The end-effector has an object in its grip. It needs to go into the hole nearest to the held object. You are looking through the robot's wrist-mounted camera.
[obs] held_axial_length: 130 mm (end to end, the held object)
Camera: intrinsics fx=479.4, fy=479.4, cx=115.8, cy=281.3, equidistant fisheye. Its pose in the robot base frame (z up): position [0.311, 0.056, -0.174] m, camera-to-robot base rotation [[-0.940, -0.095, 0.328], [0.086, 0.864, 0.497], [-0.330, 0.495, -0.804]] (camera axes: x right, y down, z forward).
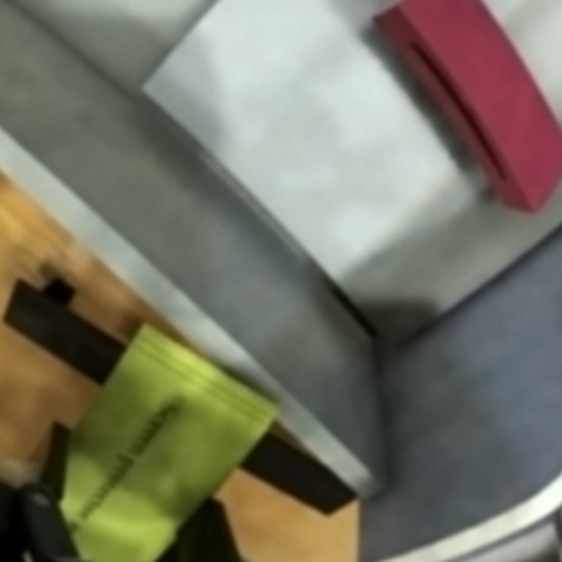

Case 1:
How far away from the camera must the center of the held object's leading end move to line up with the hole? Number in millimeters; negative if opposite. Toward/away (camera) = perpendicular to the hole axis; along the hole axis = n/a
0.7
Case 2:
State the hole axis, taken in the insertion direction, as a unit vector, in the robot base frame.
[-0.65, -0.64, -0.41]
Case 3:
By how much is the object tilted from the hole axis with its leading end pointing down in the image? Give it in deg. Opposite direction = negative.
-12
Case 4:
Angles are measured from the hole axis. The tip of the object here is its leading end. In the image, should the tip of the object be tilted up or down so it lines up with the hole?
down
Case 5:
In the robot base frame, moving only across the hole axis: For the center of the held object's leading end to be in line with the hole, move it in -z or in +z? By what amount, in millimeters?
-z, 0.3 mm
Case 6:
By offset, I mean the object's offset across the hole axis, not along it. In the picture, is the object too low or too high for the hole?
It's too high in the picture.
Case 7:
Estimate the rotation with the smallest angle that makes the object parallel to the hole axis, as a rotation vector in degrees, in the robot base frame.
[-1, 7, -10]
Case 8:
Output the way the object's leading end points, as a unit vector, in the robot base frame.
[-0.48, -0.73, -0.48]
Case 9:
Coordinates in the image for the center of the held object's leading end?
(217, 368)
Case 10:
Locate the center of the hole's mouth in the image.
(465, 113)
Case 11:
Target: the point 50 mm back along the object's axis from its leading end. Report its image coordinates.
(132, 478)
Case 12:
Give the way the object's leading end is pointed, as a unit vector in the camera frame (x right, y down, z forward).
[0.55, -0.83, -0.14]
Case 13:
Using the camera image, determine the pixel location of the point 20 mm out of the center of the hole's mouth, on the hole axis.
(435, 149)
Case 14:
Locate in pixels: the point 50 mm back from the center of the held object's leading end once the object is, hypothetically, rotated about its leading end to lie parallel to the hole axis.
(112, 458)
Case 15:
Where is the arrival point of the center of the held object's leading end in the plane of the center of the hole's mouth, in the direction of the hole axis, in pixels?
(464, 110)
